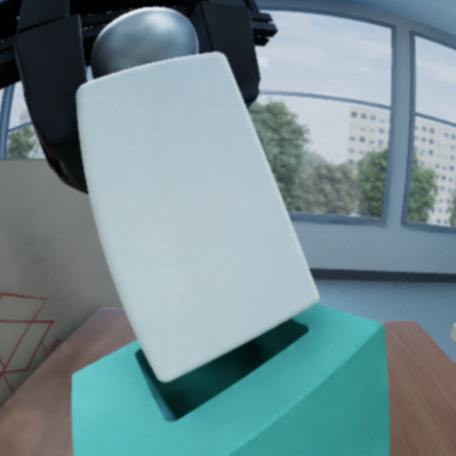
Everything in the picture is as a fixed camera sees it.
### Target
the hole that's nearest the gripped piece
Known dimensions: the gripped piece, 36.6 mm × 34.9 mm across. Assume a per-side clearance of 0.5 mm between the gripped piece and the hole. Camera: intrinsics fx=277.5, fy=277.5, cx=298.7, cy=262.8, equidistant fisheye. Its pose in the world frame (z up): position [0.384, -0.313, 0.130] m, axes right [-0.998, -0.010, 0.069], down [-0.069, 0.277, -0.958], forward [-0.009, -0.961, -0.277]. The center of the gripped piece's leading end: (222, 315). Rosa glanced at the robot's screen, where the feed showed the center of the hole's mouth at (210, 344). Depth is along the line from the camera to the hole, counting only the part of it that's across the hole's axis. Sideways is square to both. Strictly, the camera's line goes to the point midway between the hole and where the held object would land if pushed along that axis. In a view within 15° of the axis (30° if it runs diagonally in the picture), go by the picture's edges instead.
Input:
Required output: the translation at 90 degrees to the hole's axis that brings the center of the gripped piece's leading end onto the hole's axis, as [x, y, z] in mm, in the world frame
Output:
[4.8, 2.4, -1.6]
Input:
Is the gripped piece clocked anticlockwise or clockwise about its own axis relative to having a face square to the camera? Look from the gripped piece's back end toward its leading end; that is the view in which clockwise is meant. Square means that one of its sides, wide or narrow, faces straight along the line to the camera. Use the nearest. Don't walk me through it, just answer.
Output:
Anticlockwise
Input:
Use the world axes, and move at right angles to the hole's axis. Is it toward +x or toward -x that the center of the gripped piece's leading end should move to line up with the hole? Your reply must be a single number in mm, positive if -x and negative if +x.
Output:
-5
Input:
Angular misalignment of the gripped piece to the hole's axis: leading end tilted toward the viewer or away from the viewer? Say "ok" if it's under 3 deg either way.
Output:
ok
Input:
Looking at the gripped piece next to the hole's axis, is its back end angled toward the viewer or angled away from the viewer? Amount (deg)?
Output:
Away, 1 deg
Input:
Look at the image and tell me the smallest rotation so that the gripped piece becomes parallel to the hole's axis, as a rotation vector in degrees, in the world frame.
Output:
[0, -2, 0]
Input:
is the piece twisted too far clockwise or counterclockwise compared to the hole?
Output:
clockwise
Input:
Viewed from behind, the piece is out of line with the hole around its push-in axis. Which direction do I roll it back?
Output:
Counterclockwise
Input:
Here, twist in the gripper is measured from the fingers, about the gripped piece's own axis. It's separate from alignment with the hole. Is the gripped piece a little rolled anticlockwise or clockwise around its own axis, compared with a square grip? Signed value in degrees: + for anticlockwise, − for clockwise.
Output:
-9
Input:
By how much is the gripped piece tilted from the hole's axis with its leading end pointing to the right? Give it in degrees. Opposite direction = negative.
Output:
2
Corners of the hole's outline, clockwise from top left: (133, 352), (236, 296), (313, 328), (168, 425)
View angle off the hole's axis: 60 deg
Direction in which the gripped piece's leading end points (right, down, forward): [0.26, 0.91, 0.33]
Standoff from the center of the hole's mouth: 6 mm
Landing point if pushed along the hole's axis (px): (230, 336)
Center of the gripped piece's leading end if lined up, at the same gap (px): (200, 323)
